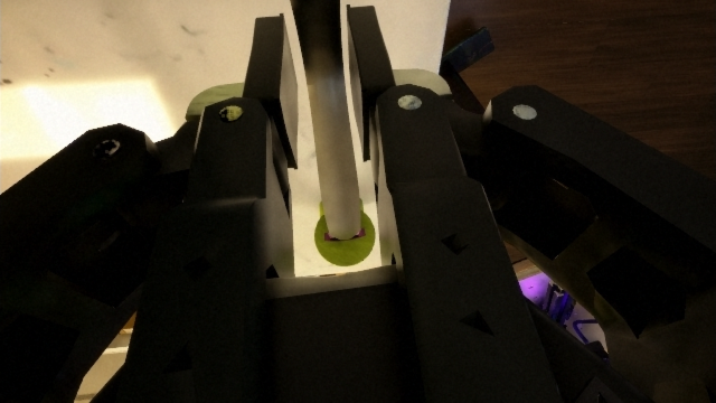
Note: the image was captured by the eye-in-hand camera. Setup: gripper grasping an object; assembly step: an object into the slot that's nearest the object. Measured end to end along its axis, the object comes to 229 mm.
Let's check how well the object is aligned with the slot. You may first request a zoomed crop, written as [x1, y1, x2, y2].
[270, 130, 450, 310]
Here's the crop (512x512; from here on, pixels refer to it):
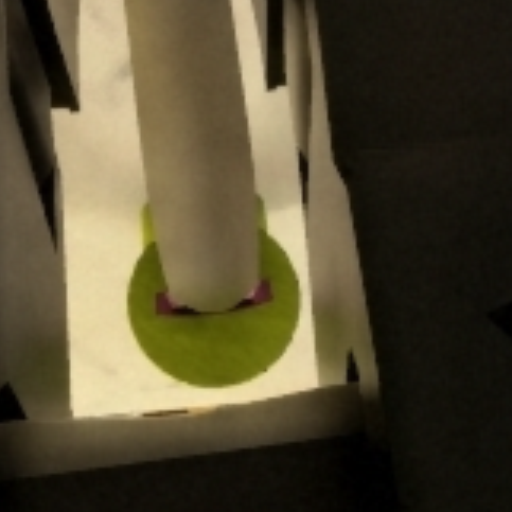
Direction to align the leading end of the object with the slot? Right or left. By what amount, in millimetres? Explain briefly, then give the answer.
Leading end at [216, 306], slot at [214, 300]
Gap along the axis ≈ 4.3 mm
Pushed straight in, it lands at [216, 308]
Its miss has a component of 1.8 px right
Scale that way ≈ 5.14 px/mm
Offset = 1.8 / 5.14 = 0.4 mm
Answer: 0.4 mm left
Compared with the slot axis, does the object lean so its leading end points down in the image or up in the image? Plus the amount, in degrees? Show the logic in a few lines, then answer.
Leading end at [216, 306]
50 mm back along its center line: [193, 134]
If it were straight, that would be at [218, 276]
The difference has a component of 148.7 px up in the image
At about 6.92 px/mm, that's 148.7 / 6.92 = 21.5 mm
Its tail end leans asin(21.5 / 50) = 25° that way, so its leading end points down in the image
Answer: 25° down
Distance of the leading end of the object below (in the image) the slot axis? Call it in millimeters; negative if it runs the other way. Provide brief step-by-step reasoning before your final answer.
Leading end at [216, 306], slot at [214, 300]
Gap along the axis ≈ 4.3 mm
Pushed straight in, it lands at [216, 308]
Its miss has a component of 8.4 px down in the image
Scale that way ≈ 5.15 px/mm
Offset = 8.4 / 5.15 = 1.6 mm
Answer: 1.6
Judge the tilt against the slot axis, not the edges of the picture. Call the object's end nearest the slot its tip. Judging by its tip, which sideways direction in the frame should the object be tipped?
Left
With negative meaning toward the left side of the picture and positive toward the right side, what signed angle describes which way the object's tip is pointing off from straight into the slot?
+4°
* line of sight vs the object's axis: 30°
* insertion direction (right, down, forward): [-0.04, 0.19, 0.98]
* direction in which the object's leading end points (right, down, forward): [0.04, 0.60, 0.80]
